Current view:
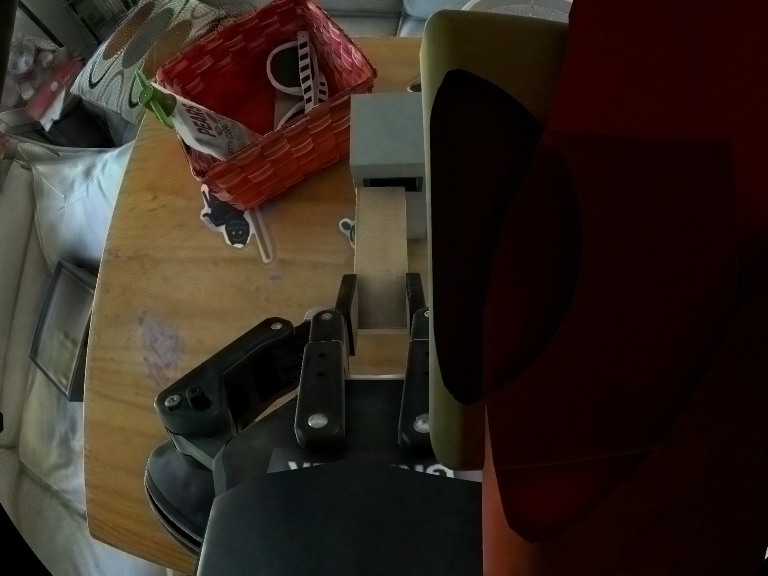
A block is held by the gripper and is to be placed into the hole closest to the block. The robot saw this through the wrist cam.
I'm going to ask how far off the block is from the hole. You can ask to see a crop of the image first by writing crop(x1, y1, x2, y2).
crop(250, 130, 520, 400)
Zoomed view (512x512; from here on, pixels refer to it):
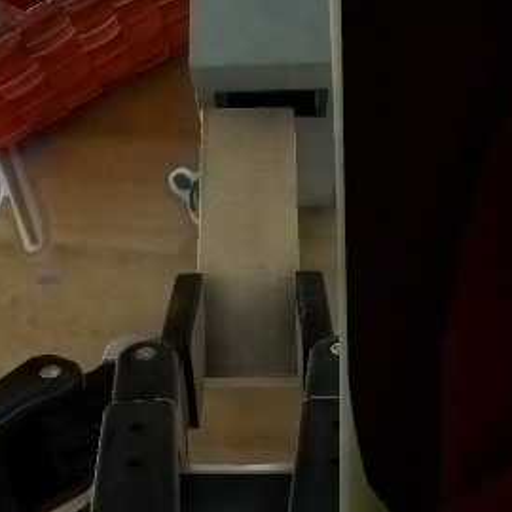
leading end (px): (248, 120)
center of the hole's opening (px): (271, 104)
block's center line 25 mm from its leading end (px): (248, 199)
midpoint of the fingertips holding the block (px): (248, 306)
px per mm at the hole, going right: 3.6
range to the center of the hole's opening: 20.9 cm
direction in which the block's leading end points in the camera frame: [-0.01, -0.95, 0.30]
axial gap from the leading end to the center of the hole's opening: 3.9 mm
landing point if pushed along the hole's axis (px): (247, 108)
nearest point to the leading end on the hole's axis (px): (272, 116)

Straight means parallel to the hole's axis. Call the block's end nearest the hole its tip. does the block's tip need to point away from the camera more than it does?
no

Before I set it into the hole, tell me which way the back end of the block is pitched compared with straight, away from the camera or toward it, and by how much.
Toward the camera by 4°

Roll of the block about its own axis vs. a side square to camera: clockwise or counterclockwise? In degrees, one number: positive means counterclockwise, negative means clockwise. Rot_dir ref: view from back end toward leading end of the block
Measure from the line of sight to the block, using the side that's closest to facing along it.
1

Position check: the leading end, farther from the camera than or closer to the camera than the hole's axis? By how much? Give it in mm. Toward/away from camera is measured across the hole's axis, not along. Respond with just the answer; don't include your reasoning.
1.5 mm farther
